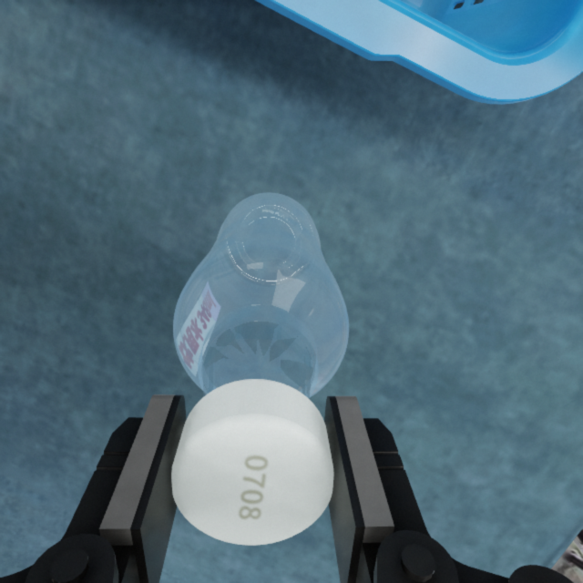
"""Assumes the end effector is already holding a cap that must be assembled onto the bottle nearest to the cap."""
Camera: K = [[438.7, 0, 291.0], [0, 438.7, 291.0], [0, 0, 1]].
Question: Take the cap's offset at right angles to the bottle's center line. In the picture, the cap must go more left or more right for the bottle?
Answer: More left
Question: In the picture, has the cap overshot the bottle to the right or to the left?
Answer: It has overshot to the right.
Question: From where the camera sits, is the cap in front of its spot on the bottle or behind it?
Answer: behind
